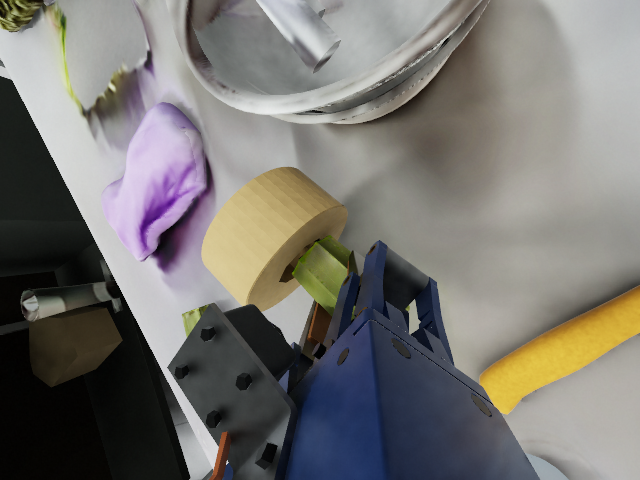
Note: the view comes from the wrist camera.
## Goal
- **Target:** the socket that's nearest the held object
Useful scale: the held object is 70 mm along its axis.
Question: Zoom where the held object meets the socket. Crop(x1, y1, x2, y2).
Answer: crop(260, 190, 370, 300)
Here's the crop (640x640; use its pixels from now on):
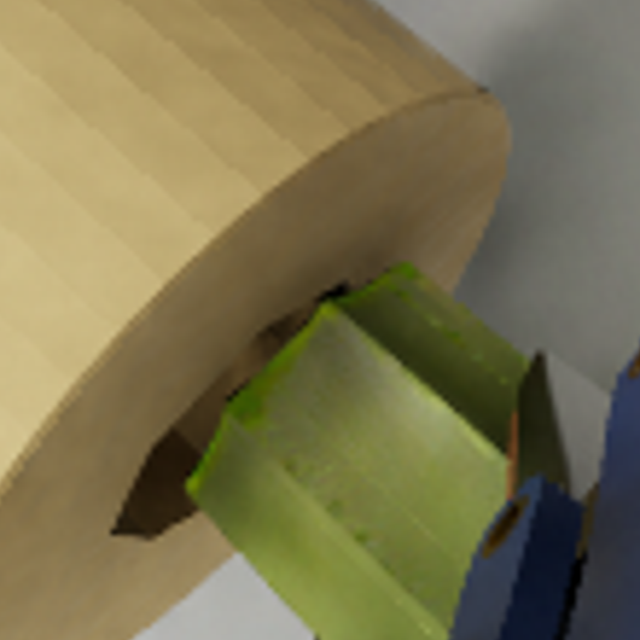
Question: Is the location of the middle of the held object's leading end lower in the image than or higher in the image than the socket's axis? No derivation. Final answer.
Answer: Higher
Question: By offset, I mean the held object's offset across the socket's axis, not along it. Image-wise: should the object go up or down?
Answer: Down
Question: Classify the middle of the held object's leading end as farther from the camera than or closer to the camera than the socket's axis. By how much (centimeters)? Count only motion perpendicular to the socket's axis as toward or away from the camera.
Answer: Hard to tell from this view: somewhere between 1.00 cm closer and 0.10 cm farther. A closer look or another angle would help.
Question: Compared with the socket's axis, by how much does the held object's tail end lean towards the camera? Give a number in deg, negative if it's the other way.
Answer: 3
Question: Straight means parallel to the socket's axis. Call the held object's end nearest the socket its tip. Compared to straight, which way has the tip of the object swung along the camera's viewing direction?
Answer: Away from the camera
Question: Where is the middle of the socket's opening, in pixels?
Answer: (243, 419)
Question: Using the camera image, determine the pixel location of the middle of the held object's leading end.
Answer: (303, 384)
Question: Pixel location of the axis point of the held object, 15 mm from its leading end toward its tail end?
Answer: (391, 468)
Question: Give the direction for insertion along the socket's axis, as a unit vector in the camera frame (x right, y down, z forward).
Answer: [-0.72, -0.63, 0.28]
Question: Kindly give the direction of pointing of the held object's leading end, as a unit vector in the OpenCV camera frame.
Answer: [-0.70, -0.64, 0.32]
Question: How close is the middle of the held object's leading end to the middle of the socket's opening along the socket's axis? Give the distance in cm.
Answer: 0.36 cm
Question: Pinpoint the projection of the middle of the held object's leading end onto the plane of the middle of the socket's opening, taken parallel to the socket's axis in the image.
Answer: (282, 364)
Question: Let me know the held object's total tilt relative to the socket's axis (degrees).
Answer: 3
